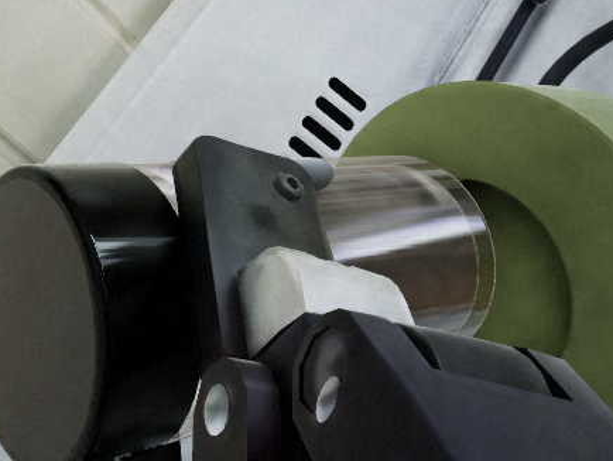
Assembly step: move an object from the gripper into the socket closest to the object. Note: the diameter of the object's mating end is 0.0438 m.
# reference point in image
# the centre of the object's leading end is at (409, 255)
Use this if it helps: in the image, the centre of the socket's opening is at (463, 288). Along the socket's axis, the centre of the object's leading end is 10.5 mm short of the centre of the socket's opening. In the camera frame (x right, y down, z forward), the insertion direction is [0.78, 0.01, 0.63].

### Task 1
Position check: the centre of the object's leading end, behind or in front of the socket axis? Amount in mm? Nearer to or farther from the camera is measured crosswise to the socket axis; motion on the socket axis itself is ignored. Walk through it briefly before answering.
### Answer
Leading end at (409, 255), socket at (463, 288)
Gap along the axis ≈ 10.5 mm
Pushed straight in, it lands at (438, 250)
Its miss has a component of 15.1 px away from the viewer
Scale that way ≈ 3.76 px/mm
Offset = 15.1 / 3.76 = 4.0 mm
=> Behind, 4.0 mm
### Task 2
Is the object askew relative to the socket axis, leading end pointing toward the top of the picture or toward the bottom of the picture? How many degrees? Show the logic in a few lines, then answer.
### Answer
Leading end at (409, 255)
50 mm back along its center line: (237, 284)
If it were straight, that would be at (235, 283)
The difference has a component of 0.9 px toward the bottom of the picture
At about 5.73 px/mm, that's 0.9 / 5.73 = 0.2 mm
Its tail end leans asin(0.2 / 50) = 0° that way
=> 0°
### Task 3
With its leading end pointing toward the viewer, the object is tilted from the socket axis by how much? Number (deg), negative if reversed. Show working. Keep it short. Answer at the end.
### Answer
If it were straight, the object would be seen about 38° from end-on
It's seen about 37° from end-on
Its tail end leans 38 - 37 = 1° toward the viewer, so its leading end points away from the viewer
=> -1
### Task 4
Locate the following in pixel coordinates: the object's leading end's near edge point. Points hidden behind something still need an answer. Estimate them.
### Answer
(495, 236)
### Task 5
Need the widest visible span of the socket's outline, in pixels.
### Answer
232 px
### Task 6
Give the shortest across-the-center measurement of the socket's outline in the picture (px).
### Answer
187 px
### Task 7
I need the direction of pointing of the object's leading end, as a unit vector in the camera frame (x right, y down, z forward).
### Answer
[0.77, 0.01, 0.64]
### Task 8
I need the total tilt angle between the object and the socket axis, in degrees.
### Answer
0°
